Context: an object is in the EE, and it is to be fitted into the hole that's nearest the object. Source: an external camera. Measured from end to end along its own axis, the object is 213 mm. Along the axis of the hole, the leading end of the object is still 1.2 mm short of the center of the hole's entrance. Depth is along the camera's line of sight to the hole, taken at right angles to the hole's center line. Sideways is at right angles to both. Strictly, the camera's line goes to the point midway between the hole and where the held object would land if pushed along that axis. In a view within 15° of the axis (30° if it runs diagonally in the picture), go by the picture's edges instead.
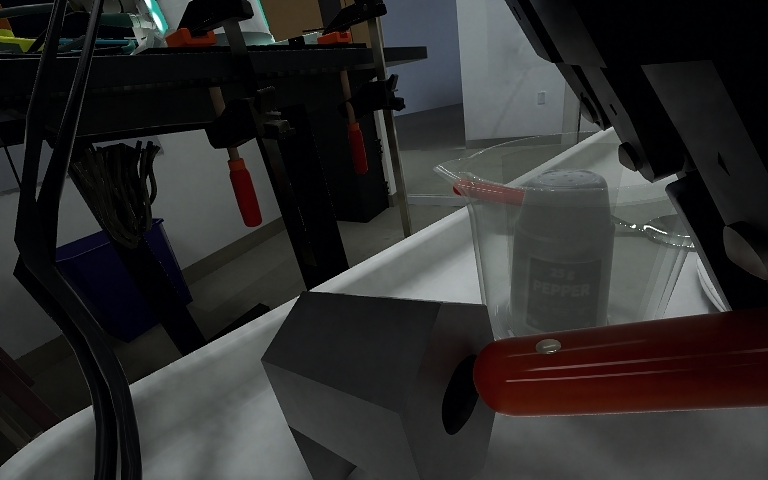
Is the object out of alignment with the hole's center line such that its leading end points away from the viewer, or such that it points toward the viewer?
Toward

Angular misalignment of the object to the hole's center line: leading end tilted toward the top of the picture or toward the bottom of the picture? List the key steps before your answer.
Leading end at (474, 377)
30 mm back along its center line: (640, 364)
If it were straight, that would be at (652, 420)
The difference has a component of 55.6 px toward the top of the picture
At about 6.41 px/mm, that's 55.6 / 6.41 = 8.7 mm
Its rear end leans asin(8.7 / 30) = 17° that way, so its leading end points toward the bottom of the picture
So: Down

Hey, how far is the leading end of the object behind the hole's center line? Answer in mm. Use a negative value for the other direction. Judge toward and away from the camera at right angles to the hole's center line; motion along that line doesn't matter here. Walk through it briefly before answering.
Leading end at (474, 377), hole at (464, 391)
Gap along the axis ≈ 1.2 mm
Pushed straight in, it lands at (469, 375)
Its miss has a component of 3.5 px away from the viewer
Scale that way ≈ 2.15 px/mm
Offset = 3.5 / 2.15 = 1.6 mm
So: 1.6

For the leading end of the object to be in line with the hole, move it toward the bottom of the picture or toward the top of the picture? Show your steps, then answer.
Leading end at (474, 377), hole at (464, 391)
Gap along the axis ≈ 1.2 mm
Pushed straight in, it lands at (469, 375)
Its miss has a component of 16.9 px toward the top of the picture
Scale that way ≈ 4.91 px/mm
Offset = 16.9 / 4.91 = 3.4 mm
So: Down

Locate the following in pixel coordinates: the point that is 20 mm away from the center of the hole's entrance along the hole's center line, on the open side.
(568, 421)

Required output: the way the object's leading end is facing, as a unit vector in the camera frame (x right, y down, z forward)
[-0.84, 0.27, 0.46]

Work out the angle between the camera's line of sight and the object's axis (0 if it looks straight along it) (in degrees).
72
